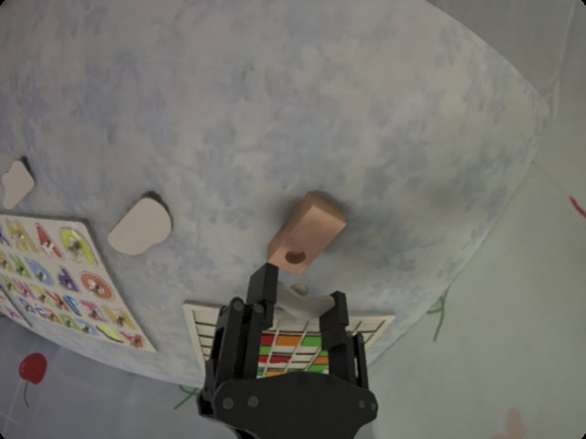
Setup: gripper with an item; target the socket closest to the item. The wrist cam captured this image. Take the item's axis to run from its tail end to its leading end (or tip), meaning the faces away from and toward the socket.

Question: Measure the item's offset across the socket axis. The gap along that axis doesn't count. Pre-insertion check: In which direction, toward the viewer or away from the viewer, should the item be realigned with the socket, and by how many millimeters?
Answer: Toward the viewer, 3.8 mm
